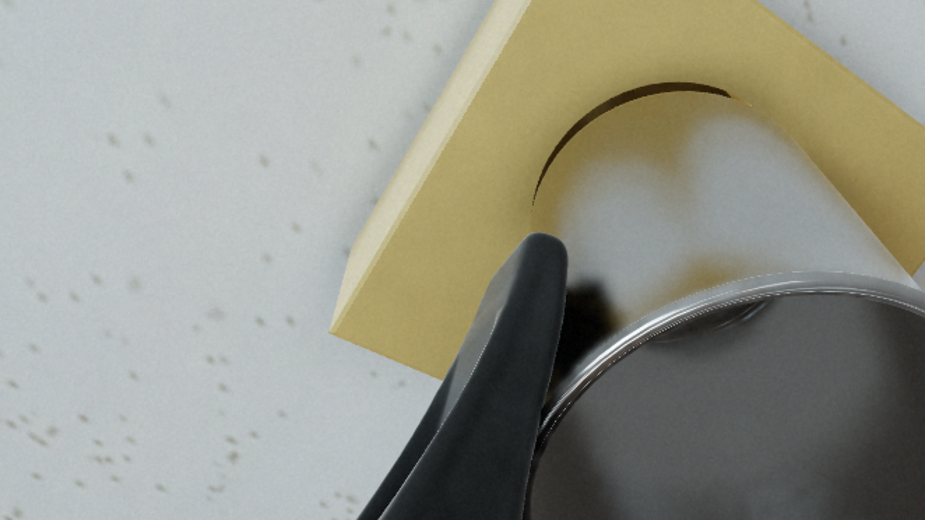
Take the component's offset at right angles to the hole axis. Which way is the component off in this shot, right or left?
It's off to the left.

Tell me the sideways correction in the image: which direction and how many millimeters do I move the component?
Right, 2.0 mm

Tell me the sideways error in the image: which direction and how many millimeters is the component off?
Left, 2.0 mm

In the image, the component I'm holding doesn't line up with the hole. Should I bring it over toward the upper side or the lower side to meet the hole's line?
lower

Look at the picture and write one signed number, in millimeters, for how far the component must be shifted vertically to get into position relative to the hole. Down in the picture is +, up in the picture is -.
+3.6 mm

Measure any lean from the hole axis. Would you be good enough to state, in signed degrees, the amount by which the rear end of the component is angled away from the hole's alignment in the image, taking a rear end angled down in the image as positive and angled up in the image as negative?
+6°

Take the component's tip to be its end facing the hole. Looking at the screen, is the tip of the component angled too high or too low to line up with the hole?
Too high

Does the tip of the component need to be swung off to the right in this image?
No.
